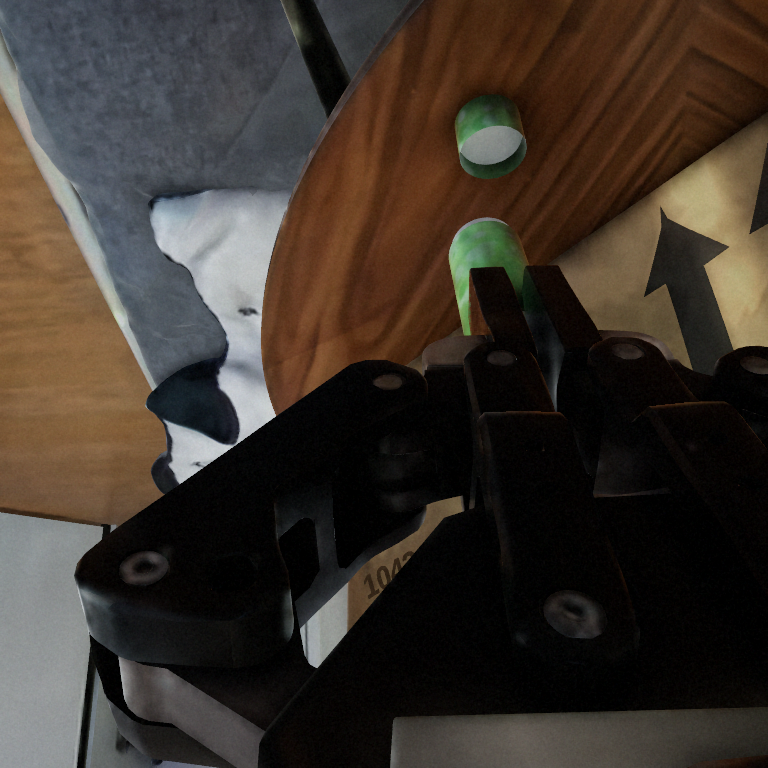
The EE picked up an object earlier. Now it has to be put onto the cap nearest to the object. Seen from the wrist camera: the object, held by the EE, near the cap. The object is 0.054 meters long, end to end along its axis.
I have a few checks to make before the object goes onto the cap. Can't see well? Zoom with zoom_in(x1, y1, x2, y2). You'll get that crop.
zoom_in(340, 70, 580, 310)
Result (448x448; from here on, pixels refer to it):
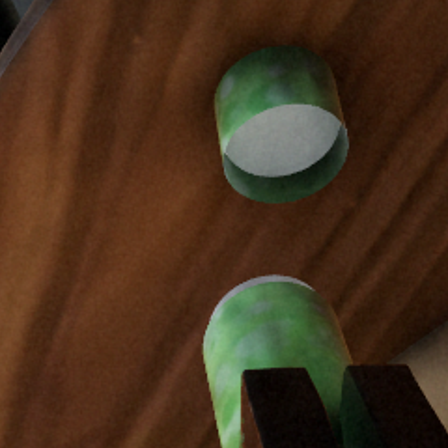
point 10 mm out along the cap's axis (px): (290, 181)
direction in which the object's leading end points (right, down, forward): [-0.05, -0.63, 0.78]
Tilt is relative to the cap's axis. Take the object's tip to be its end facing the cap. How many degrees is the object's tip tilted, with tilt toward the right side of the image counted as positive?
-4°
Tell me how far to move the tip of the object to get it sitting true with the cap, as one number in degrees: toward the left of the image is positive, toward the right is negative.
-4°
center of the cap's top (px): (281, 133)
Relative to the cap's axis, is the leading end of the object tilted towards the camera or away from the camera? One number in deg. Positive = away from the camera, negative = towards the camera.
18
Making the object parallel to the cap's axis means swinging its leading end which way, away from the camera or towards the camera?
towards
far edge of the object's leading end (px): (277, 376)
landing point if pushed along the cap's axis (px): (236, 142)
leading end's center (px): (266, 326)
